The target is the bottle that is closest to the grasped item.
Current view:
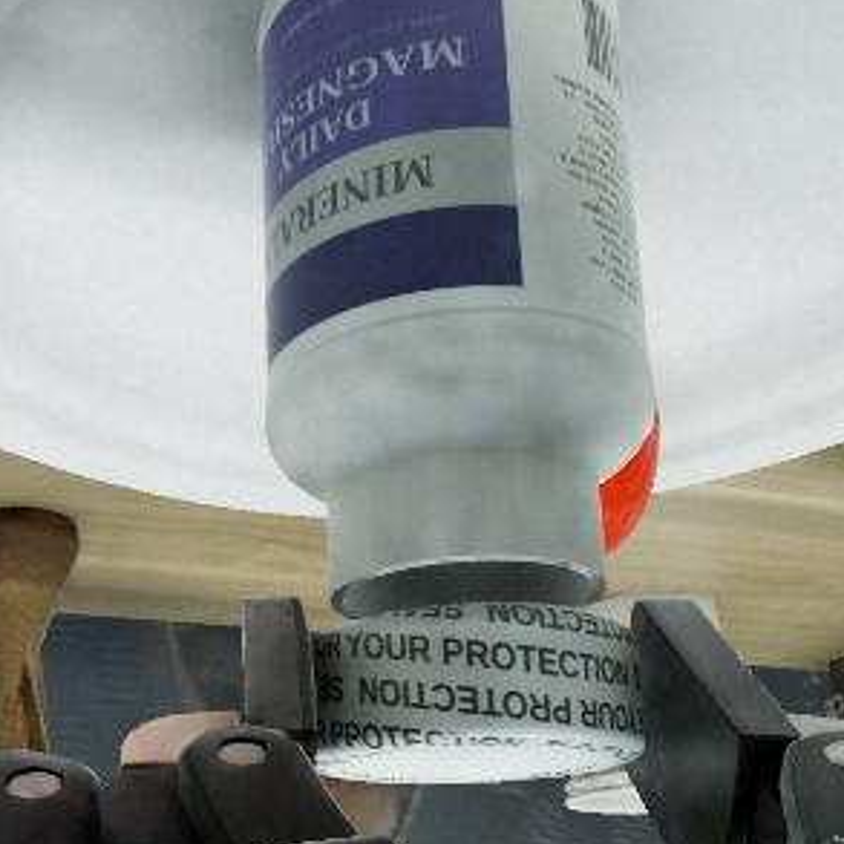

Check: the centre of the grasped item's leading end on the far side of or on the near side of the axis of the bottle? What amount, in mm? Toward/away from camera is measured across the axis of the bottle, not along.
5.6 mm to the far side
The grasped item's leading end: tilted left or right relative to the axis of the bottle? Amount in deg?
0 degrees
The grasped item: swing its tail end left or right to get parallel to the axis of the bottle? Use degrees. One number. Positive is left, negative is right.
0
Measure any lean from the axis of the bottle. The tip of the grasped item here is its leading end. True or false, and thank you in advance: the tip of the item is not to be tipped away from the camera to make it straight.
False
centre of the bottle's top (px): [466, 598]
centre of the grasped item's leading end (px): [464, 638]
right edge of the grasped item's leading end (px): [632, 629]
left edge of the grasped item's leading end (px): [303, 647]
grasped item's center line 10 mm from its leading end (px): [469, 720]
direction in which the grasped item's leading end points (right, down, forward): [-0.01, -0.97, 0.23]
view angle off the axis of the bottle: 74 degrees
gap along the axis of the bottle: 3.5 mm
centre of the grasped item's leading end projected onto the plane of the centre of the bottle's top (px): [463, 610]
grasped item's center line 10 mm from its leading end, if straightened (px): [468, 720]
